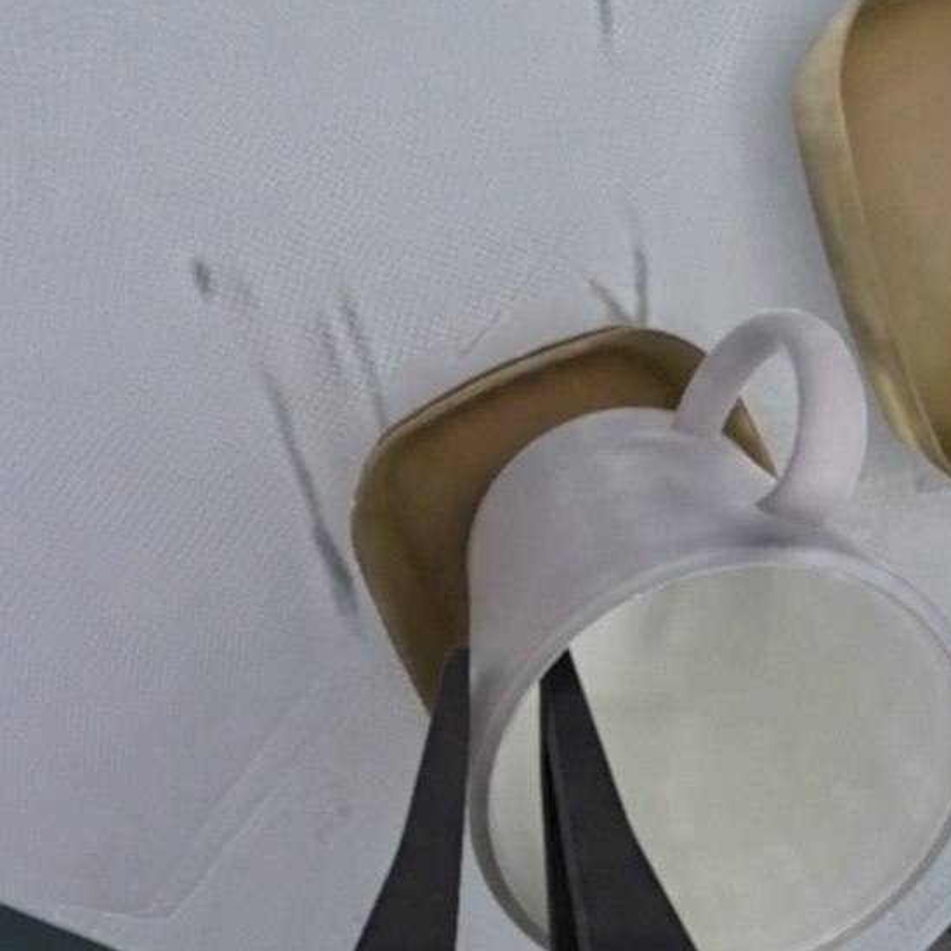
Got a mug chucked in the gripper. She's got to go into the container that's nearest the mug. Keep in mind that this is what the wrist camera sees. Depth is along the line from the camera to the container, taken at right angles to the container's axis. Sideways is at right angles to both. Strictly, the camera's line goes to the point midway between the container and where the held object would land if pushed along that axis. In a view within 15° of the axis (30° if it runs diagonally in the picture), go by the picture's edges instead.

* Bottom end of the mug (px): x=626, y=561
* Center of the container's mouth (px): x=626, y=637
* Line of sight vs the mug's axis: 27 degrees
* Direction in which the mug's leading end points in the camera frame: [-0.15, -0.30, 0.94]
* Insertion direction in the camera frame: [-0.20, -0.25, 0.95]
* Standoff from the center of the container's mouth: 10 mm
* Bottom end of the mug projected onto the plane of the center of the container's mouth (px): x=618, y=548
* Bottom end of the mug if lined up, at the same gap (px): x=634, y=653
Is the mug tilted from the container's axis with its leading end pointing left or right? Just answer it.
Right
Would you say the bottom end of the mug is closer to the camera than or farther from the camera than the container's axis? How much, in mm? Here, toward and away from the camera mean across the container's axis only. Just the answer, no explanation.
26 mm closer
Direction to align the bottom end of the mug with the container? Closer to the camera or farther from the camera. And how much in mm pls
26 mm farther
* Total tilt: 4 degrees
